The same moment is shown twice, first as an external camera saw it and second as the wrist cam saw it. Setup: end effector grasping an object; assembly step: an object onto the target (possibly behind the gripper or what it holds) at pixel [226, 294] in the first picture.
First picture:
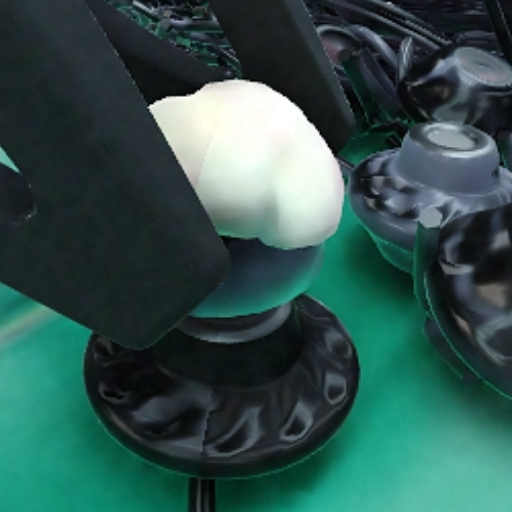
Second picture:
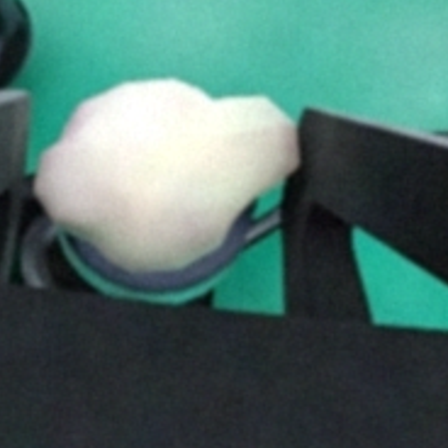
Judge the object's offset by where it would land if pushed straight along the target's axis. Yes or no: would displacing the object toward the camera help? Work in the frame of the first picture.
No
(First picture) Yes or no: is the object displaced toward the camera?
Yes
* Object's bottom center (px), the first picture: x=214, y=246
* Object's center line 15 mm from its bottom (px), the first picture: x=214, y=123
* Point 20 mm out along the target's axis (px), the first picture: x=231, y=161
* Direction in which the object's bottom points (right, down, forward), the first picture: [0.08, 0.88, 0.46]
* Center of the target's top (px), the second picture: x=84, y=257
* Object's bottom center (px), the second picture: x=152, y=211
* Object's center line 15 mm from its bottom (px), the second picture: x=164, y=161
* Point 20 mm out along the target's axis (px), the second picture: x=87, y=200
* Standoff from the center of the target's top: 0.0134 m
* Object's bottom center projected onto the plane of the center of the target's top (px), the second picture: x=143, y=248
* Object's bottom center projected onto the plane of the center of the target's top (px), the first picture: x=210, y=335
